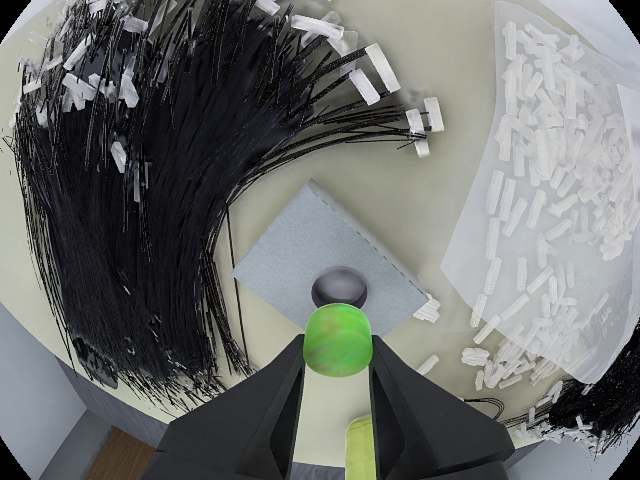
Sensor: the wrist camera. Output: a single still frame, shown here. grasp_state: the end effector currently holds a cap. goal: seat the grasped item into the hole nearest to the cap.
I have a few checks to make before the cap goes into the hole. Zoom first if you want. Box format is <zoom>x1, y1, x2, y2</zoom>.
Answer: <zoom>280, 250, 420, 390</zoom>
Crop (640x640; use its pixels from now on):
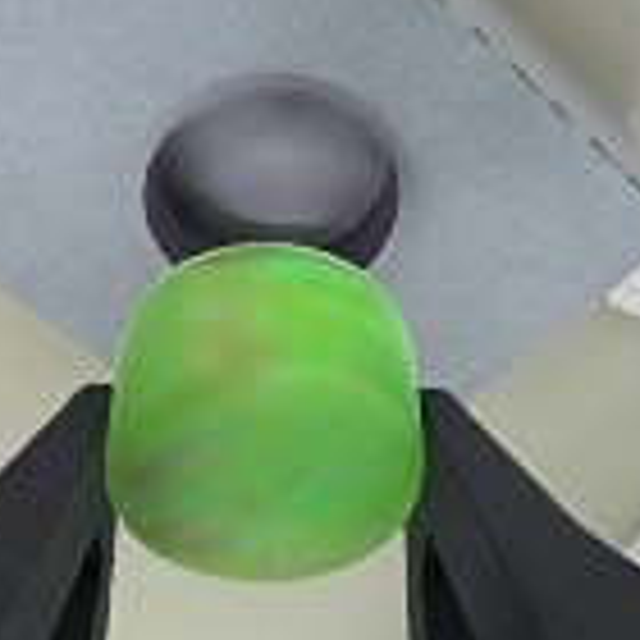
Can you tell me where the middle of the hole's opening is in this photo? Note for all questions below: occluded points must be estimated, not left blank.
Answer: (271, 202)
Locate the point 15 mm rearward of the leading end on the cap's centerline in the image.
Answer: (263, 460)
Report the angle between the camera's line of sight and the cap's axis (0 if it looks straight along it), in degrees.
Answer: 41°
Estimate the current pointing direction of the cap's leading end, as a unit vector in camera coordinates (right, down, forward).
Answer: [0.06, -0.36, 0.93]
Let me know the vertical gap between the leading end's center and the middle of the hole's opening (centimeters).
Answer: 2.77 cm
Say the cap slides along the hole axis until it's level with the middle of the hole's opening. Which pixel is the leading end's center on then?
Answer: (265, 216)
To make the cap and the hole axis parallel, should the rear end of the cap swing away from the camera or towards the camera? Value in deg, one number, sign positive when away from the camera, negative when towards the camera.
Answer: -1
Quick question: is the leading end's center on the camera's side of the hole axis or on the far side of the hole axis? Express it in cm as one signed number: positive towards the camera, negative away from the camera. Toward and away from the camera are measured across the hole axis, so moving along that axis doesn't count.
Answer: -0.20
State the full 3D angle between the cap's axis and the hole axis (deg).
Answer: 1°
